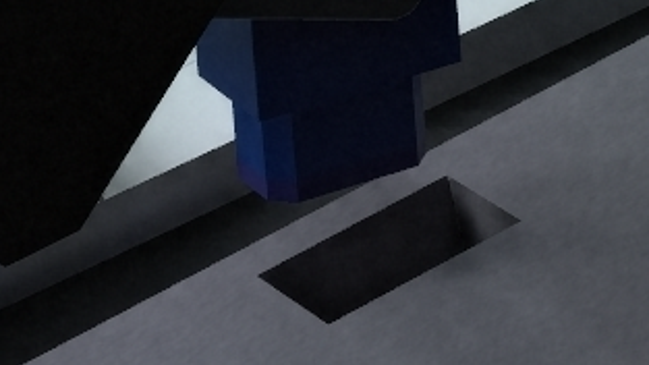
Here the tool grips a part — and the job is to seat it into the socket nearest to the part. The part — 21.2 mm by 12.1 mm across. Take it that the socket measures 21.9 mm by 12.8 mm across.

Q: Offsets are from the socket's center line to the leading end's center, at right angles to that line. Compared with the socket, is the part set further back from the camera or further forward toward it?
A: Further back

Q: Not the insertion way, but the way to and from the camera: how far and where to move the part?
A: 2 mm closer to the camera

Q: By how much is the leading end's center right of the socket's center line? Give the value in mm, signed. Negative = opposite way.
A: -3

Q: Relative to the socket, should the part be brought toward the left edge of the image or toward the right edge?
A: It should be brought toward the right edge.

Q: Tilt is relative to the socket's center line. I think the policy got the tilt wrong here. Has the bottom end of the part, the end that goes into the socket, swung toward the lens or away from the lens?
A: toward

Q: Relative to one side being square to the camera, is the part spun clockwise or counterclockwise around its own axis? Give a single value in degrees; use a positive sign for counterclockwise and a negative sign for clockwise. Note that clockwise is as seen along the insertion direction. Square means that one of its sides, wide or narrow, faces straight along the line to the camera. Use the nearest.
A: 27

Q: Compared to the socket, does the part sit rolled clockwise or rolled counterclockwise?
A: clockwise

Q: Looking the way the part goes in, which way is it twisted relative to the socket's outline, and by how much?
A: Clockwise, 3°

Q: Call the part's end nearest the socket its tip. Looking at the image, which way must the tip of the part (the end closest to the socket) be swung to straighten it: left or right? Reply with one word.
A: right

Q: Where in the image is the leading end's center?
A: (337, 169)

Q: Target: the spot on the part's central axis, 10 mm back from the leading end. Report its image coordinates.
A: (330, 71)

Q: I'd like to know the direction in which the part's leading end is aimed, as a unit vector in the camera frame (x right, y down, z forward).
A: [0.05, 0.88, 0.47]

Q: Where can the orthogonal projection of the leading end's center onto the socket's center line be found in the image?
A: (369, 173)

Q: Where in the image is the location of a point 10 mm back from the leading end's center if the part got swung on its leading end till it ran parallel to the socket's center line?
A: (314, 77)

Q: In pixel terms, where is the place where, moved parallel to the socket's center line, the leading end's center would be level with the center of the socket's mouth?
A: (357, 244)
